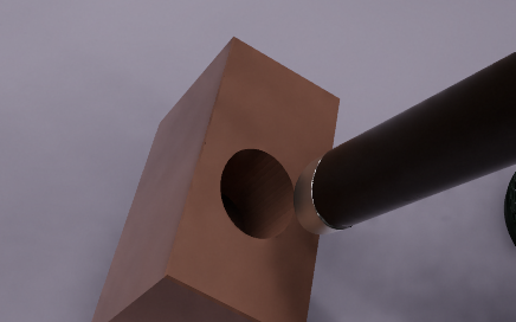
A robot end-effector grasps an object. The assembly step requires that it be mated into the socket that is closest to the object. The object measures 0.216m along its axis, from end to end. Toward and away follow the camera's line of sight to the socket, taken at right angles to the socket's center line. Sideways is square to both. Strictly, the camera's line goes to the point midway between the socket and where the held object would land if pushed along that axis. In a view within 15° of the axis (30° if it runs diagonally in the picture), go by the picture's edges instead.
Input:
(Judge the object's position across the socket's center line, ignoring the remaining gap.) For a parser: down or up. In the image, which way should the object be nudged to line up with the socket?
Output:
up
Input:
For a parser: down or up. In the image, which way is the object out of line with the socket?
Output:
down
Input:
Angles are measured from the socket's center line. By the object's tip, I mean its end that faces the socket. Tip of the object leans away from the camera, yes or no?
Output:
Yes
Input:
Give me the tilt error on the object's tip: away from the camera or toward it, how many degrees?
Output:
Away from the camera, 11°
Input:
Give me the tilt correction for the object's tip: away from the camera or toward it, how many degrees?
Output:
Toward the camera, 11°
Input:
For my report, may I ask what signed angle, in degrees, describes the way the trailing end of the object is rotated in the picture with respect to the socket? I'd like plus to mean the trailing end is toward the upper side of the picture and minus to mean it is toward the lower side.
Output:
-7°
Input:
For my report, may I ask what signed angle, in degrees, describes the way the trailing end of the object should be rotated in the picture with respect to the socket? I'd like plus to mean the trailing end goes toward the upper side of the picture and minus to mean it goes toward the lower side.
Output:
+7°
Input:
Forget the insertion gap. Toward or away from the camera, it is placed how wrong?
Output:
Too far away from the camera
